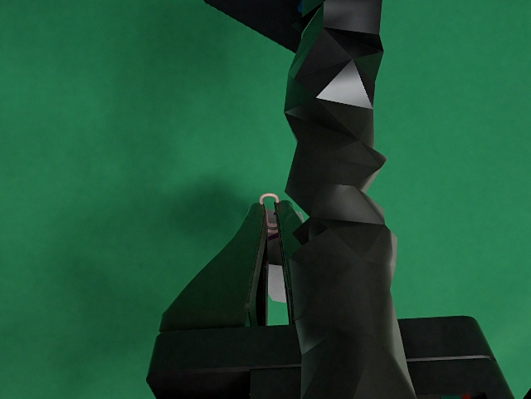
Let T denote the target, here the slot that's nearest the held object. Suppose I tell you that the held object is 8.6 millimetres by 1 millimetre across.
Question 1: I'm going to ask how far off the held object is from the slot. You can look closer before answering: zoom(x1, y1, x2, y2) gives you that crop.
zoom(220, 180, 320, 280)
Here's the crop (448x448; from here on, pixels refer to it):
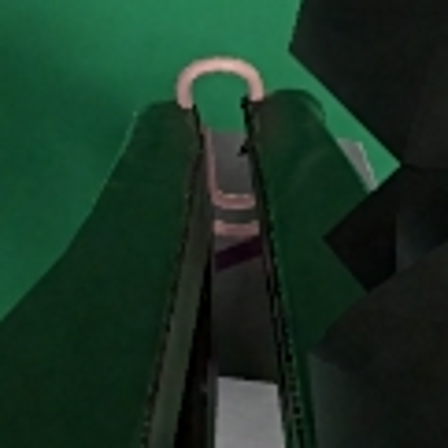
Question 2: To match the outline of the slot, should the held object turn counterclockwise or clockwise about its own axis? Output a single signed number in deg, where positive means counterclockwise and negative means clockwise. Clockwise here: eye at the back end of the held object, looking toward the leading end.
14
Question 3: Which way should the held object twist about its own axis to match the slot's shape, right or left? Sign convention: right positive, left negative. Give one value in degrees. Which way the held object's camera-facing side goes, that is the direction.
14
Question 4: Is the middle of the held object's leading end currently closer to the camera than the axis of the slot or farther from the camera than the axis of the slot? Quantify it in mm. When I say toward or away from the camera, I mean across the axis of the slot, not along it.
farther, 1.5 mm
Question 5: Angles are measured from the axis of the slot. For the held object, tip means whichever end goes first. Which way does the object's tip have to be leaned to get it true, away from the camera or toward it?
Toward
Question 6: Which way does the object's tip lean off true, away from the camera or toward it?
Away
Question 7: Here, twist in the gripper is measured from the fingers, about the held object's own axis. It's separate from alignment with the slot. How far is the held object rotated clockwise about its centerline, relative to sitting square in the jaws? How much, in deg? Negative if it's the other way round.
1
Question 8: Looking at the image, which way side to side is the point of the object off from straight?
Left
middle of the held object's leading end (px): (242, 234)
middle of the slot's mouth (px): (247, 250)
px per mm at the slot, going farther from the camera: 8.5
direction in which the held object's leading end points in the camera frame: [0.07, 0.58, 0.81]
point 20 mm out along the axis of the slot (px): (188, 125)
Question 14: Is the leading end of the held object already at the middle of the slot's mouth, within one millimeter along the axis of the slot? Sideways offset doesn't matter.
yes
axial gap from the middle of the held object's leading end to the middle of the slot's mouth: 0.6 mm
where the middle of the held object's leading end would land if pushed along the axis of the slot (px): (243, 237)
